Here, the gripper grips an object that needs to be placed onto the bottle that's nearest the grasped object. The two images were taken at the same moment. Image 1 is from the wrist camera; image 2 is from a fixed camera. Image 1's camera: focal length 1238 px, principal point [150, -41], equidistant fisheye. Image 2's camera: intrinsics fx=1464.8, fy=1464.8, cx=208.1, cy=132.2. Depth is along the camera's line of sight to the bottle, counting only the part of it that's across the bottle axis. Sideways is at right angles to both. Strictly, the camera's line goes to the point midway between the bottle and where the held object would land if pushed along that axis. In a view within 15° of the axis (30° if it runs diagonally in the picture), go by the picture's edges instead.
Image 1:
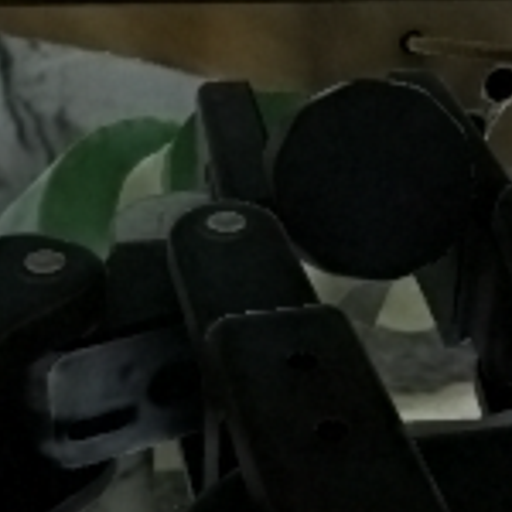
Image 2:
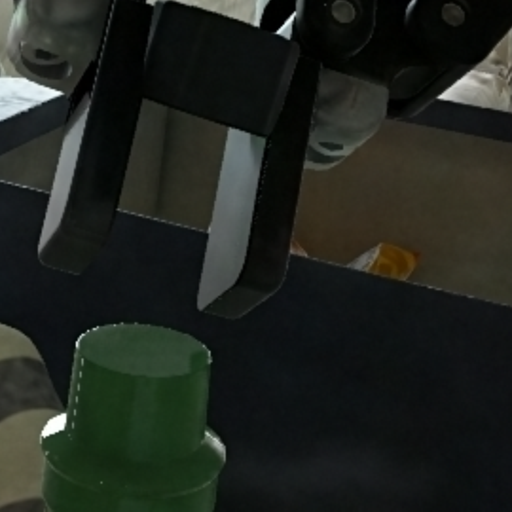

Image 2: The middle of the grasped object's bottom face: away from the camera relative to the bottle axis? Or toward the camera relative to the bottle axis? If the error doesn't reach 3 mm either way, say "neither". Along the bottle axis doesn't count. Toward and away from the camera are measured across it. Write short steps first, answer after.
Image 2: leading end at [198, 115], bottle at [143, 349]
Image 1: leading end at [350, 180], bottle at [289, 156]
Let g be the gap along the axis, d the offset away from image 2's camera, and s the offset to the right in image 2
s ≈ 4.1 mm
In image 2 it looks 35.0 mm out along the axis: 0.92 g + 0.38 d = 35.0
In image 1 it looks 6.0 mm across the axis (down is positive): 0.83 d - 0.56 s = 6.0
Solving: g = 33.9 mm, d = 10.0 mm
Answer: Away

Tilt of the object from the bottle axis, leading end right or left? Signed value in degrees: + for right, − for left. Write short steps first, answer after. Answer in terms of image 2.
Leading end at [198, 115]
10 mm back along its center line: [220, 52]
If it were straight, that would be at [206, 50]
The difference has a component of 13.8 px right
At about 6.76 px/mm, that's 13.8 / 6.76 = 2.0 mm
Its back end leans asin(2.0 / 10) = 12° that way, so its leading end points left
Answer: -12

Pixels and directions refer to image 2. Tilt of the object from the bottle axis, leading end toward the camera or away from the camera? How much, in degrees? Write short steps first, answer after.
If it were straight, the object would be seen about 77° from end-on
It's seen about 89° from end-on
Its back end leans 89 - 77 = 12° away from the camera, so its leading end points toward the camera
Answer: Toward, 12°
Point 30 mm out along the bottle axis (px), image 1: [373, 111]
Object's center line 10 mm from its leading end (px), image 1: [367, 182]
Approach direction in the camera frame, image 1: [-0.25, 0.33, 0.91]
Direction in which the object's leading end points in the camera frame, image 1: [-0.02, 0.16, 0.99]
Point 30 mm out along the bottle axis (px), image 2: [165, 154]
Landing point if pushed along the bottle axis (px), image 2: [173, 327]
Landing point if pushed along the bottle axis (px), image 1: [257, 220]

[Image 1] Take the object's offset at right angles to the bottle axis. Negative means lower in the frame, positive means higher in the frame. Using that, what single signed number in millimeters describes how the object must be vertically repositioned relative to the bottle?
+6.4 mm

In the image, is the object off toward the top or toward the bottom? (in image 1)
Bottom

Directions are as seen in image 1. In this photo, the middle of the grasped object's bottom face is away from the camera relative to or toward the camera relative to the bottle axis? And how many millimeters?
Toward, 8.7 mm

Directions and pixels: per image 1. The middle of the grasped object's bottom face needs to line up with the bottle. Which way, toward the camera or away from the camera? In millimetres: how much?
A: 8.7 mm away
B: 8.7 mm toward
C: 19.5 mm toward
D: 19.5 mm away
A
